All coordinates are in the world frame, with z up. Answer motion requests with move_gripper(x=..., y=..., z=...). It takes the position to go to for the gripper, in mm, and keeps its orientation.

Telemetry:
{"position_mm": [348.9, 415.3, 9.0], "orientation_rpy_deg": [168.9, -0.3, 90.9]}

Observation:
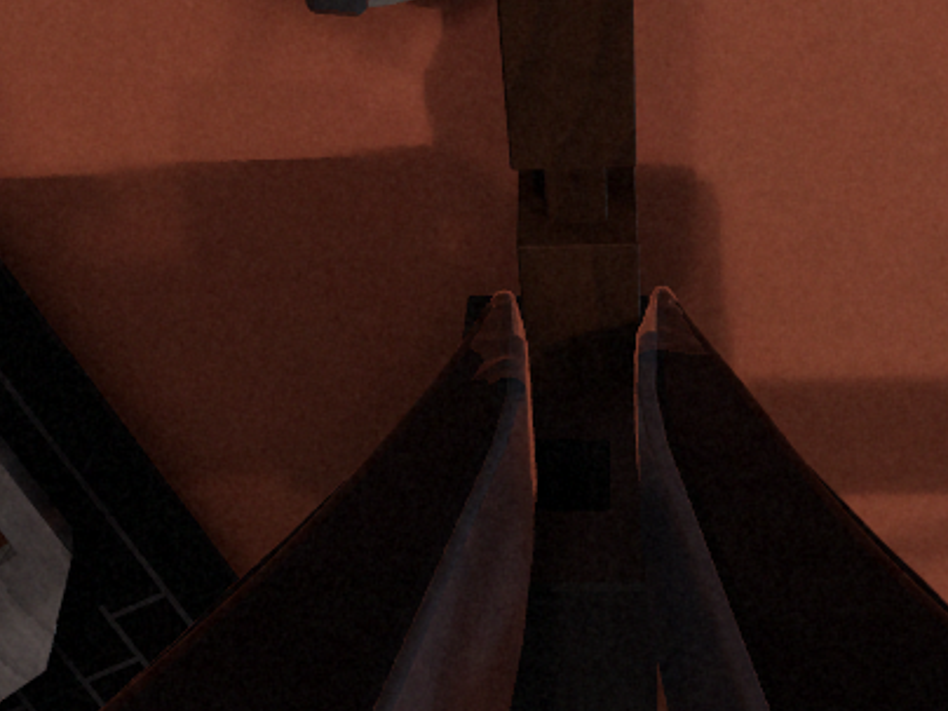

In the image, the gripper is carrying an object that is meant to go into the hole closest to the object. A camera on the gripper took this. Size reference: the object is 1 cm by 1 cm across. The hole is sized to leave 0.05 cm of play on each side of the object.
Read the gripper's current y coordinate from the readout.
415.3 mm
